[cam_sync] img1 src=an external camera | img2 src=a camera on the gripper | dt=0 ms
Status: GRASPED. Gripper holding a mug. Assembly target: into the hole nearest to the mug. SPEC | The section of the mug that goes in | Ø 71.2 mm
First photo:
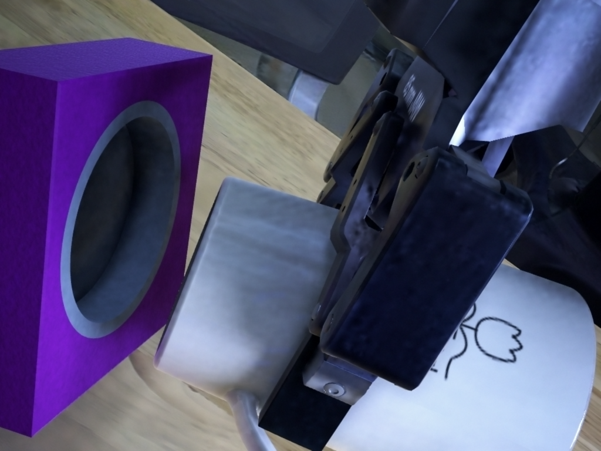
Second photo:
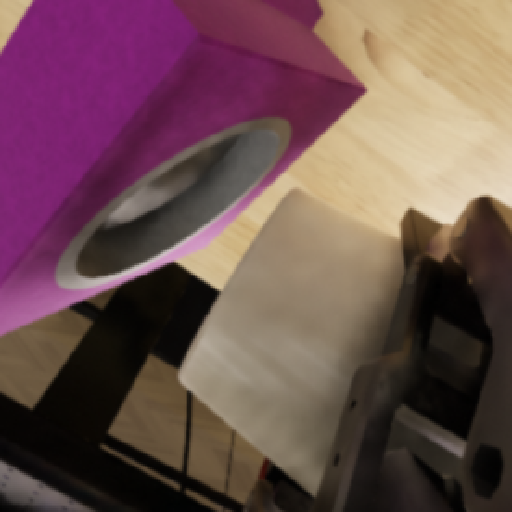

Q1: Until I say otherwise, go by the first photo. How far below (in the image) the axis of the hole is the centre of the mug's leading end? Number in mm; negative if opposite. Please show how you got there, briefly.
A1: Leading end at (188, 269), hole at (128, 220)
Gap along the axis ≈ 26.7 mm
Pushed straight in, it lands at (117, 249)
Its miss has a component of 31.1 px down in the image
Scale that way ≈ 2.92 px/mm
Offset = 31.1 / 2.92 = 10.7 mm
Final answer: 10.7

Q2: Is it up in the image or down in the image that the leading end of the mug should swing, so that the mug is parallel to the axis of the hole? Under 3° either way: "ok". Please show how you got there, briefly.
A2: Leading end at (188, 269)
50 mm back along its center line: (326, 321)
If it were straight, that would be at (330, 308)
The difference has a component of 15.2 px down in the image
At about 3.03 px/mm, that's 15.2 / 3.03 = 5.0 mm
Its tail end leans asin(5.0 / 50) = 6° that way, so its leading end points up in the image
Final answer: Down

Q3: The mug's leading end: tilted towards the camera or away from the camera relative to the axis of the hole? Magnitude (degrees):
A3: 21° towards

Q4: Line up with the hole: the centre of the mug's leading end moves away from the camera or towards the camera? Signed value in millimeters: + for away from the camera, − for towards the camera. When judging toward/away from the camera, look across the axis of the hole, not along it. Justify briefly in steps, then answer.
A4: The first photo: leading end at (188, 269), hole at (128, 220)
The second photo: leading end at (241, 275), hole at (190, 205)
Let g be the gap along the axis, d the offset away from the first photo's camera, and s the offset downward in the first photo
s ≈ 10.6 mm
In the first photo it looks 23.4 mm out along the axis: 0.91 g + 0.41 d - 0.01 s = 23.4
In the second photo it looks 0.6 mm across the axis (right is positive): 0.97 d + 0.24 s = 0.6
Solving: g = 26.7 mm, d = -2.0 mm
Final answer: 2.0
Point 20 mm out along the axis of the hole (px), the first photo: (180, 234)
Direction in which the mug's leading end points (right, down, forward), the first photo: [-0.92, -0.36, -0.12]
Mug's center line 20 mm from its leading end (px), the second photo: (292, 308)
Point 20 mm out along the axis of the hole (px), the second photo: (225, 255)
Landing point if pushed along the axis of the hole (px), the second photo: (196, 211)
